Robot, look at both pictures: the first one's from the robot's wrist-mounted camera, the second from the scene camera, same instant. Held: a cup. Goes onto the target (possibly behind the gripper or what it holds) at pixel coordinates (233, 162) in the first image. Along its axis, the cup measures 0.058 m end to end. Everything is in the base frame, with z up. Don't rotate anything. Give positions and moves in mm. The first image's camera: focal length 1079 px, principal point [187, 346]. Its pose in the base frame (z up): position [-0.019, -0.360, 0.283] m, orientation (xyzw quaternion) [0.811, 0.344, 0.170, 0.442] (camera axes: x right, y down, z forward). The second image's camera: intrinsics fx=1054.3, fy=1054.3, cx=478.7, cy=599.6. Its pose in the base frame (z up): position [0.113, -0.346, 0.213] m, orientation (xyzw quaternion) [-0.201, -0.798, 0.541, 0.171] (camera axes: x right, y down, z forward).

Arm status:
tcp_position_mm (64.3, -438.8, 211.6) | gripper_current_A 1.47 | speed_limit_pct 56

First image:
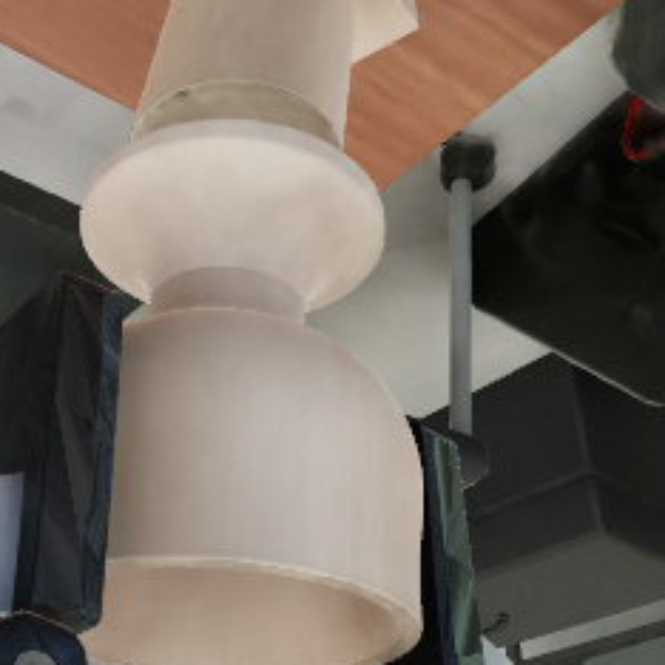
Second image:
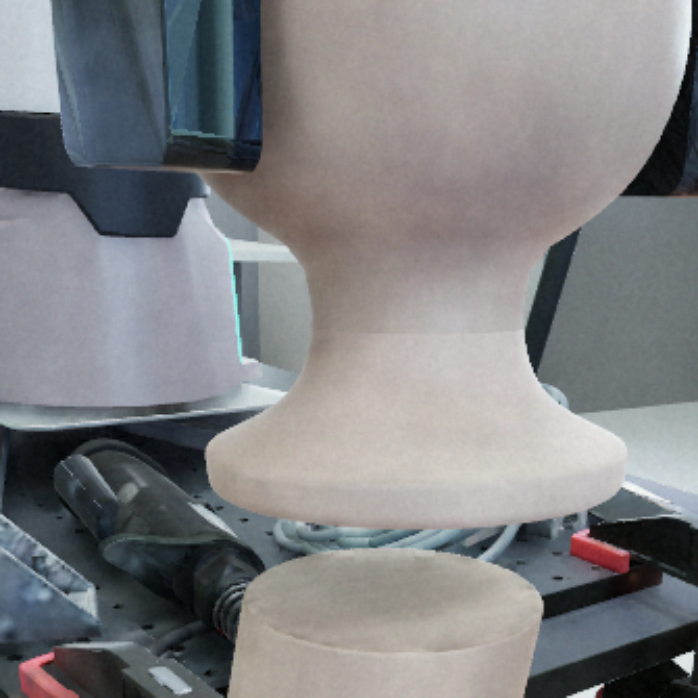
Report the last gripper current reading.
1.47 A
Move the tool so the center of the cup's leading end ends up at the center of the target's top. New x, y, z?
(66.0, -440.2, 199.5)
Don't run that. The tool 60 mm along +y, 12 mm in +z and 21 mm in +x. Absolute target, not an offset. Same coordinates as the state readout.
(85.3, -378.8, 223.6)
